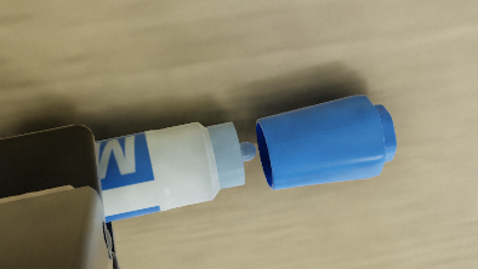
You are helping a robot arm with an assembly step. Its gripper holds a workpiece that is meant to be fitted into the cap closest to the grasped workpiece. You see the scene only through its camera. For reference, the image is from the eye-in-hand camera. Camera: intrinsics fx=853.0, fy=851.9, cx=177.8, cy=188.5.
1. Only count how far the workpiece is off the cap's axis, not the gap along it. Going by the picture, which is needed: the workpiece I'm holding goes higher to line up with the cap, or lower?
lower
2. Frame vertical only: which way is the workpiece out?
Toward the top
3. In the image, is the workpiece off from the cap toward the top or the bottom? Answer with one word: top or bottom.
top
